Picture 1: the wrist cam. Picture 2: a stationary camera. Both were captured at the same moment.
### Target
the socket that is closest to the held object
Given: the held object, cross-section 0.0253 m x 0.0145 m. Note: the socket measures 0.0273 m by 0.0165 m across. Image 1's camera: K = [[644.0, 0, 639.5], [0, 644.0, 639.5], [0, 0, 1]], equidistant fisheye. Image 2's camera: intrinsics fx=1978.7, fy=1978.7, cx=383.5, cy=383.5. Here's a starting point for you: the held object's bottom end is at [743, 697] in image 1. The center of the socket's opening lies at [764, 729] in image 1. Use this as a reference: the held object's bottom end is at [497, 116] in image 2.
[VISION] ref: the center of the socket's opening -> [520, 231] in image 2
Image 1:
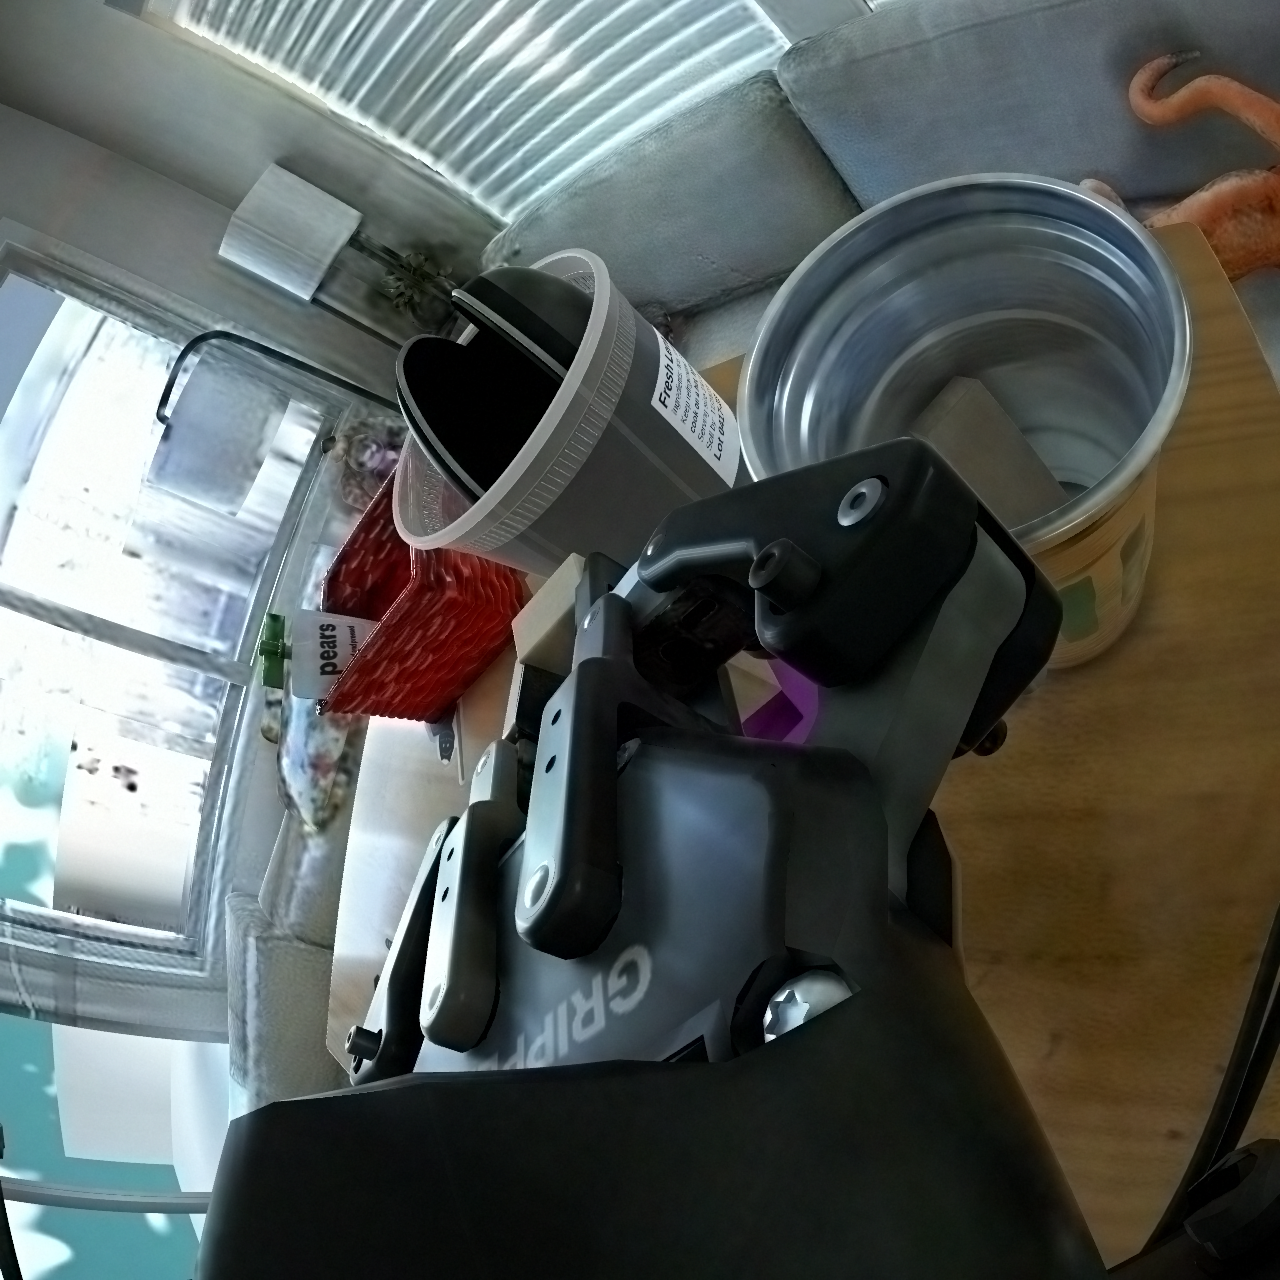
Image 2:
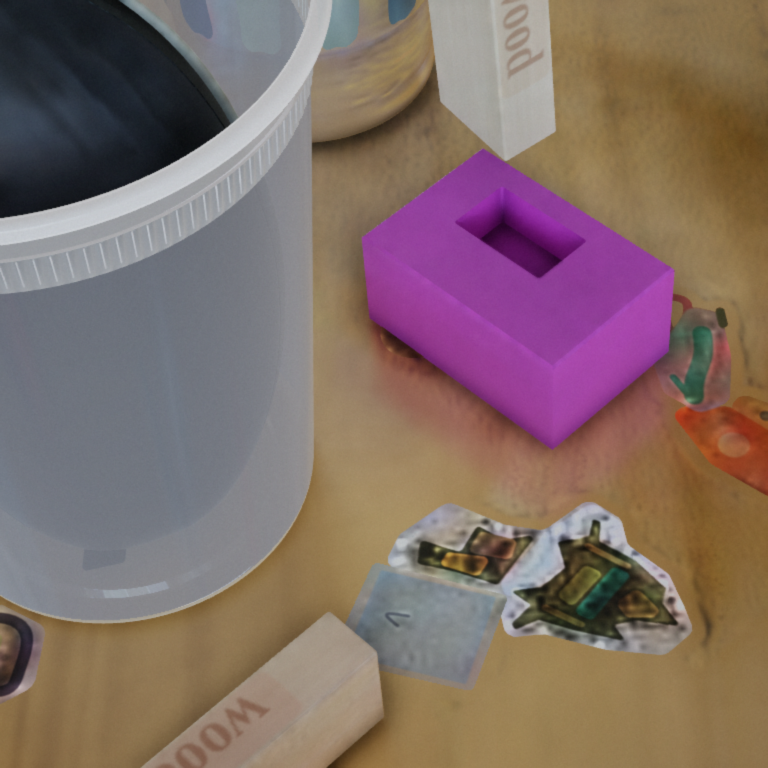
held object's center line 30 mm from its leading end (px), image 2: [488, 18]
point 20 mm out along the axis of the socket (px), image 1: [731, 717]
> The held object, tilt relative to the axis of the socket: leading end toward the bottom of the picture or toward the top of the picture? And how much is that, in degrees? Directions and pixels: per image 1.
down, 1.6°
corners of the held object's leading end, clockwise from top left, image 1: [706, 703], [764, 654], [783, 689], [722, 739]
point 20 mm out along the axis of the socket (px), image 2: [519, 169]
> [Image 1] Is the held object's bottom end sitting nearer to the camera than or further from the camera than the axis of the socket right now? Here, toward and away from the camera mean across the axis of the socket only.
nearer
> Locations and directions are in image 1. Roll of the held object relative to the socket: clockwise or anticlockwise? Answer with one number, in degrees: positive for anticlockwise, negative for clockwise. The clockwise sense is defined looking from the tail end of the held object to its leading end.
-9.7
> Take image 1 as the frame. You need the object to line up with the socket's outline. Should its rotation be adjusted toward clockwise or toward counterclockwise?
It should be adjusted toward counterclockwise.
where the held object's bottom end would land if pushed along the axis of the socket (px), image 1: [788, 715]
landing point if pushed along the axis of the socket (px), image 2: [499, 204]
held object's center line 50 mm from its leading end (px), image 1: [625, 644]
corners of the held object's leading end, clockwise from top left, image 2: [439, 102], [489, 72], [557, 132], [505, 163]
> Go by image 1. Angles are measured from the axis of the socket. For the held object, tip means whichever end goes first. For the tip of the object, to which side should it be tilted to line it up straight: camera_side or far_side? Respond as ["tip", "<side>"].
["tip", "far_side"]
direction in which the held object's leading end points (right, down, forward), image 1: [0.71, 0.33, 0.63]
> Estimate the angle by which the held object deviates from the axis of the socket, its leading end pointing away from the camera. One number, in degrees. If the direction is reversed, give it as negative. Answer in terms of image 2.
3.3
